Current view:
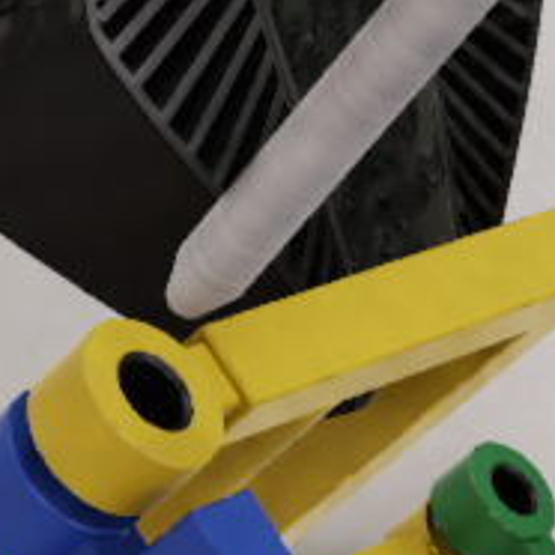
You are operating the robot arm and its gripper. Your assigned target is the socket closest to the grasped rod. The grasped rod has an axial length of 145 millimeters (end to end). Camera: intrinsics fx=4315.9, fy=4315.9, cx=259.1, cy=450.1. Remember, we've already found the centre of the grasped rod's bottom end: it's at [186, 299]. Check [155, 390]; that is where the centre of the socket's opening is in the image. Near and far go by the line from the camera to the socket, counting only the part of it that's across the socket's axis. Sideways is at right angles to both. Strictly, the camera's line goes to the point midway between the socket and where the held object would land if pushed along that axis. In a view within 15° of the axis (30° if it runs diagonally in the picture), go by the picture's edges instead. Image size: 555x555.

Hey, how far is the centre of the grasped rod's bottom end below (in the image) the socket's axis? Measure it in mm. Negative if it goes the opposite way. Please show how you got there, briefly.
Leading end at [186, 299], socket at [155, 390]
Gap along the axis ≈ 7.6 mm
Pushed straight in, it lands at [128, 351]
Its miss has a component of 48.1 px toward the top of the picture
Scale that way ≈ 12.62 px/mm
Offset = 48.1 / 12.62 = 3.8 mm
Answer: -3.8
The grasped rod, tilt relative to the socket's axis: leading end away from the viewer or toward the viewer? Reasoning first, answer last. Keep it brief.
If it were straight, the grasped rod would be seen about 54° from end-on
It's seen about 39° from end-on
Its tail end leans 54 - 39 = 15° toward the viewer, so its leading end points away from the viewer
Answer: Away
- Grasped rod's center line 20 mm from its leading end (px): [295, 170]
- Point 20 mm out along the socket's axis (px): [313, 252]
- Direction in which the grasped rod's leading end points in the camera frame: [-0.42, 0.45, 0.78]
